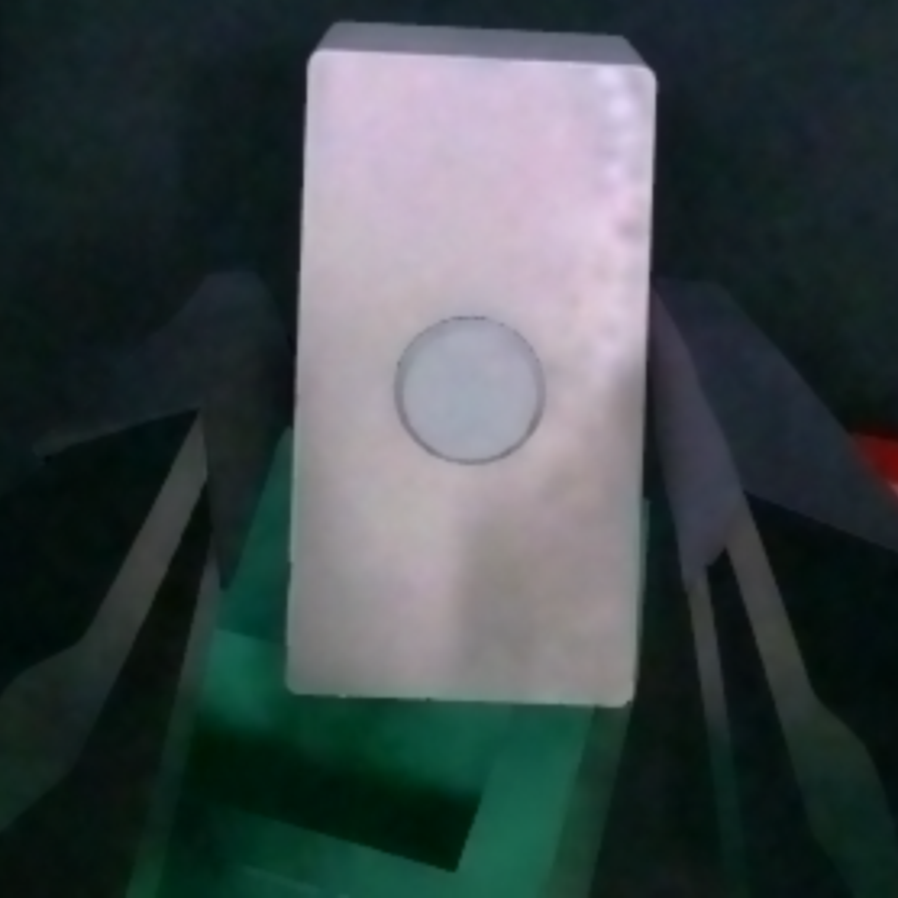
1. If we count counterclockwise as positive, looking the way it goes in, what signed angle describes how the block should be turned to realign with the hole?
-16°

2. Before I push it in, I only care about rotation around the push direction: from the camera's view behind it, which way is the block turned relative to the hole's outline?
Counterclockwise

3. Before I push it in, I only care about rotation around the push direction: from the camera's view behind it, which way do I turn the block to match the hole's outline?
Clockwise

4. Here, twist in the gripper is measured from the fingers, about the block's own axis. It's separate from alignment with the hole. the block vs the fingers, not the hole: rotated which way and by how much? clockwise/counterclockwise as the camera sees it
counterclockwise, 2°

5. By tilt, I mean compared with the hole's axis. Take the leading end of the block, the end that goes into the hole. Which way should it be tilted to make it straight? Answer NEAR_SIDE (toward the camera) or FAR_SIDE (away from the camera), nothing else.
FAR_SIDE

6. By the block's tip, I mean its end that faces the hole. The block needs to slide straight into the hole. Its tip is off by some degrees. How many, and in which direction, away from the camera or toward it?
4 degrees, toward the camera.

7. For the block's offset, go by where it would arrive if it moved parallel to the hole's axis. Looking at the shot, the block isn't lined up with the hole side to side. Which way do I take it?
Left

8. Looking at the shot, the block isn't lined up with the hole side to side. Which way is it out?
Right

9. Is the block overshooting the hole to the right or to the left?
right
